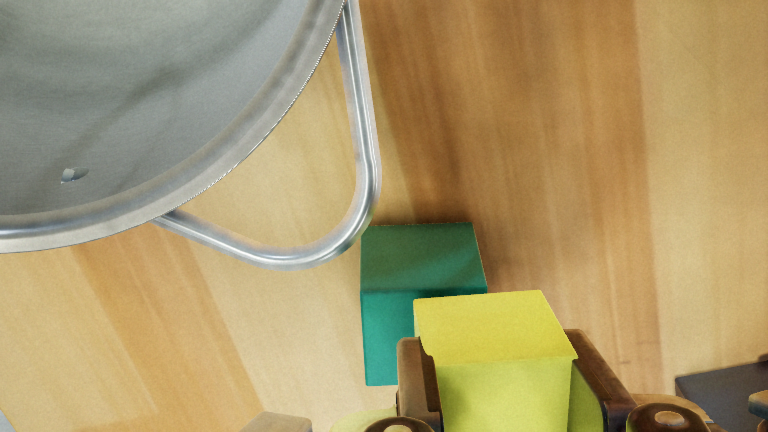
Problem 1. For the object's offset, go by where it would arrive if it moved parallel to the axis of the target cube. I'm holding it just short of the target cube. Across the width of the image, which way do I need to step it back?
To the left.
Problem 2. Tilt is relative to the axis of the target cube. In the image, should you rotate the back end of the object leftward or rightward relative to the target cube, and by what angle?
Leftward, 3.7°
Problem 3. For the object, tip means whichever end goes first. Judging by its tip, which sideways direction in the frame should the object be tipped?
Right
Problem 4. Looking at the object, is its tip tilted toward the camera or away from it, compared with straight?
away
